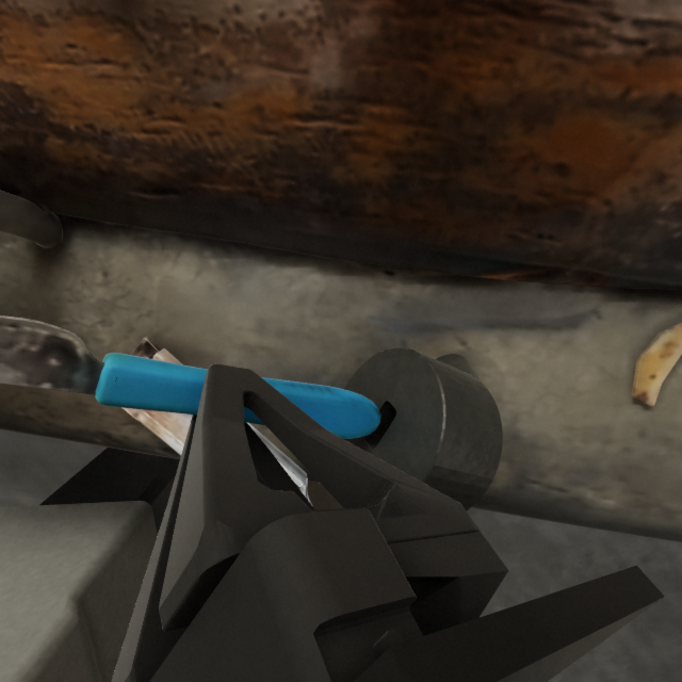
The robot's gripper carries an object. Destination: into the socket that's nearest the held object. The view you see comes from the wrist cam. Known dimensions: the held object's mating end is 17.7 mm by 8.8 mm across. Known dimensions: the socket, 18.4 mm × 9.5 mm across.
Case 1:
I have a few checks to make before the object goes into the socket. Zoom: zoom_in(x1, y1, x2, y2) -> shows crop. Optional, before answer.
zoom_in(290, 330, 450, 490)
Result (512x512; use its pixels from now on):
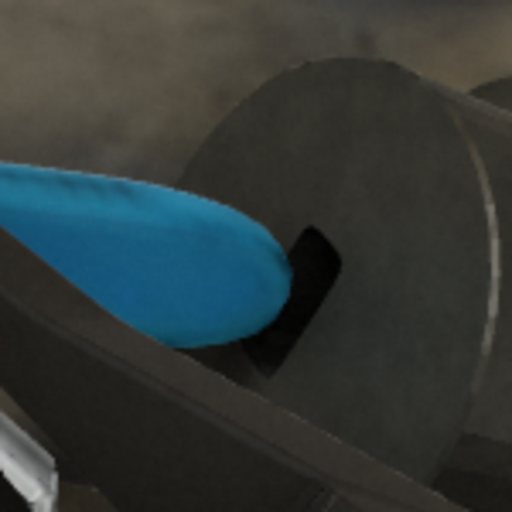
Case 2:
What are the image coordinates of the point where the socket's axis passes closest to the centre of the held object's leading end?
(278, 298)
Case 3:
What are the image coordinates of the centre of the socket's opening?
(289, 301)
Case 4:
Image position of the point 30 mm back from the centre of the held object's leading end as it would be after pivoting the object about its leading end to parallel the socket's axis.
(76, 226)
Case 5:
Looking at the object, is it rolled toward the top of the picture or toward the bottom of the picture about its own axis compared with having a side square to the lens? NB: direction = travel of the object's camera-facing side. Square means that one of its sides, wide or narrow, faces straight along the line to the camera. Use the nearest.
down
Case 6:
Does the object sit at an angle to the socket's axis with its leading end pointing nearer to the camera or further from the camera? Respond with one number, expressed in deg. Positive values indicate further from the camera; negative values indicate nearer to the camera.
2.0
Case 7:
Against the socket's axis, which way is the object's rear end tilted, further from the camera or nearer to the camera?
nearer
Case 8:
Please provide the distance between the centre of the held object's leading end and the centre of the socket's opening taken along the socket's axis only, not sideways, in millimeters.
2 mm
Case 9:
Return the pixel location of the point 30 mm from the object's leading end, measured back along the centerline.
(74, 254)
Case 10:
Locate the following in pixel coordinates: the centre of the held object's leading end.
(273, 284)
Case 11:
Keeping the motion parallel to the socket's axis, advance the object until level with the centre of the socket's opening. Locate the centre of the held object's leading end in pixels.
(283, 287)
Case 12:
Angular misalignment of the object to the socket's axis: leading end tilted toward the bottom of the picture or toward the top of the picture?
up
